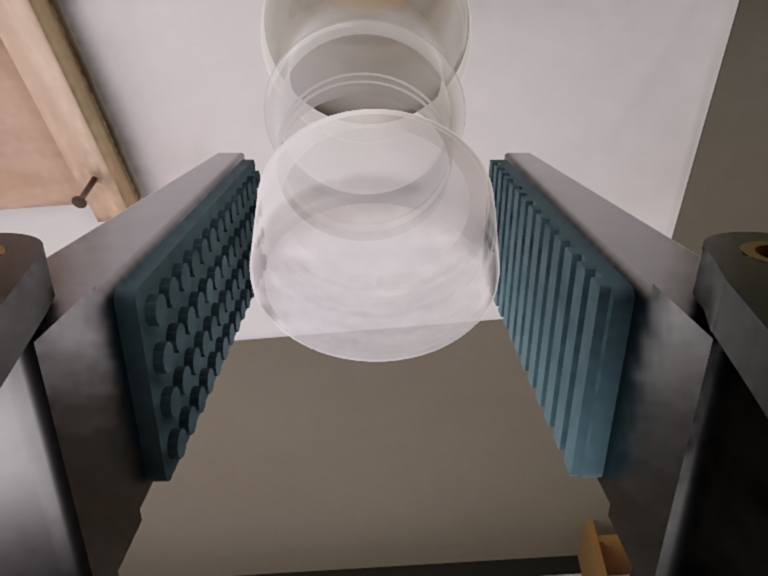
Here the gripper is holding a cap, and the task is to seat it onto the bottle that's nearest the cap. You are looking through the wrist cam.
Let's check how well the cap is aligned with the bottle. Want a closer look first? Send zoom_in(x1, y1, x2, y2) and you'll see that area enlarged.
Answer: zoom_in(200, 0, 580, 380)
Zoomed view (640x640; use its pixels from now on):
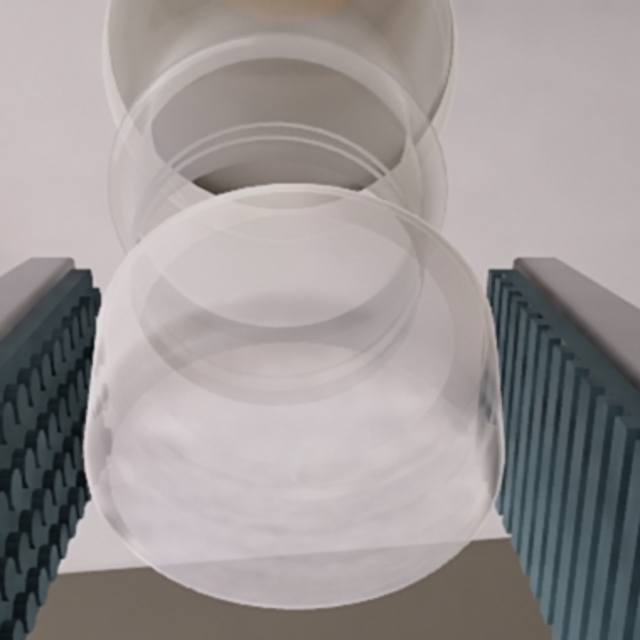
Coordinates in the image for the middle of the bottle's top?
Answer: [276, 279]
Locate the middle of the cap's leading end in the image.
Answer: [296, 353]
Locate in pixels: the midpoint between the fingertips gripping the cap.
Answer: [294, 368]
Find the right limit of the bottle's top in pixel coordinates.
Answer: [425, 282]
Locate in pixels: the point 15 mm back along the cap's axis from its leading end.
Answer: [294, 450]
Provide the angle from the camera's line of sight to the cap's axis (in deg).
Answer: 39°
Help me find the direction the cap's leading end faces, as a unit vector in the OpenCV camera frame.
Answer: [0.00, -0.72, 0.69]
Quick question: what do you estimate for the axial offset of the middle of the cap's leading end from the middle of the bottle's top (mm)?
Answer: 9.6 mm
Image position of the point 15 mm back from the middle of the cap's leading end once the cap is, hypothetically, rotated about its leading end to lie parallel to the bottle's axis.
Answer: [296, 447]
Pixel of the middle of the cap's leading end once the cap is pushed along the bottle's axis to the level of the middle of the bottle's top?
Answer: [296, 302]
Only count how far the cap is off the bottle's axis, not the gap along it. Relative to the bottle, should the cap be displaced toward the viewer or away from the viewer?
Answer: Toward the viewer
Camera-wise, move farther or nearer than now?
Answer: Nearer
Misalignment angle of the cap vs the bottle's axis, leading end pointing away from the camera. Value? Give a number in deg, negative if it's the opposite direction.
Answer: -1
